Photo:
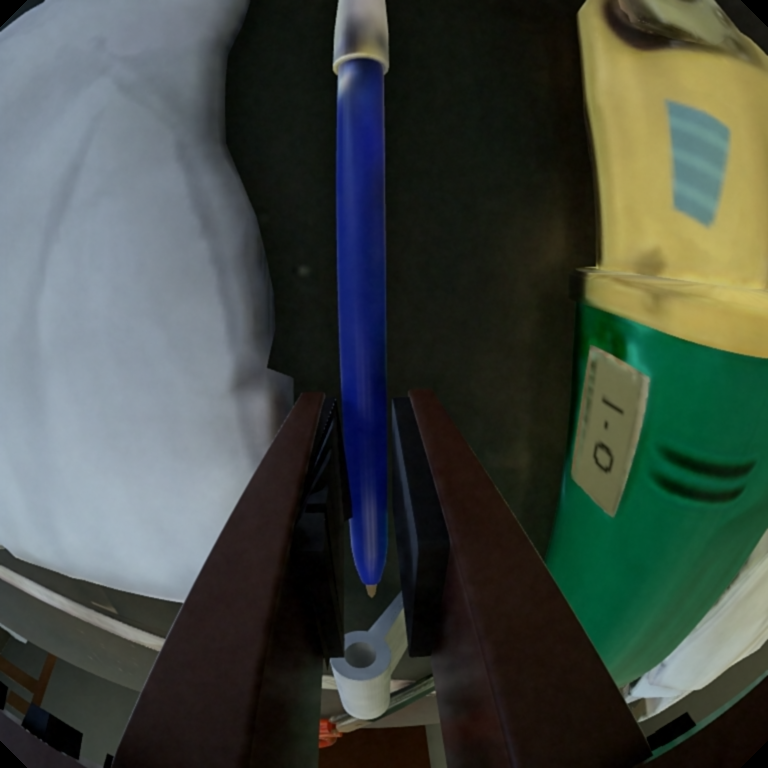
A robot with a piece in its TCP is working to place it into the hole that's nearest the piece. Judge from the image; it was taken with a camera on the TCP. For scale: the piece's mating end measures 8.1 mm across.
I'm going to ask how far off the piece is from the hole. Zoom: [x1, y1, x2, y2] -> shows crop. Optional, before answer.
[290, 520, 460, 690]
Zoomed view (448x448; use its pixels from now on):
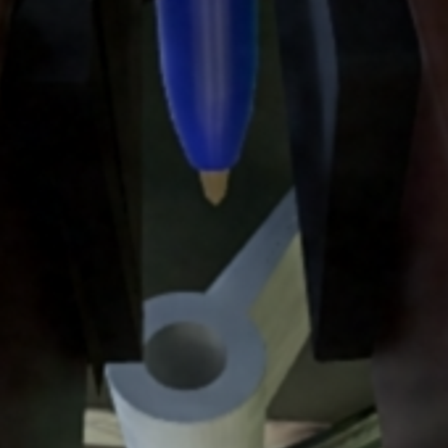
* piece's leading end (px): (215, 205)
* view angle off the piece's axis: 38.9°
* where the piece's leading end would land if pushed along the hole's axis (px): (219, 290)
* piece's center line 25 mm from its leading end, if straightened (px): (209, 31)
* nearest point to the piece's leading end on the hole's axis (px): (176, 277)

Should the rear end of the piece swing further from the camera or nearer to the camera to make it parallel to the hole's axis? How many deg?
nearer, 3.5°

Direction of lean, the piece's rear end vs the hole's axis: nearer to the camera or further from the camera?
further

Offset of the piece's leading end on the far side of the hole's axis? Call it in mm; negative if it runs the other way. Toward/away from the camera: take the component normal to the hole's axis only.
8.4

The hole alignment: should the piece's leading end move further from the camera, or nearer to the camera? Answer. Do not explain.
nearer

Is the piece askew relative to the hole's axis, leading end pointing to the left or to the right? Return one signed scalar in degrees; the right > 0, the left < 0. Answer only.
0.2

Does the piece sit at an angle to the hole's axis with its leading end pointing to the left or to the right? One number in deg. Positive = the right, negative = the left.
0.2
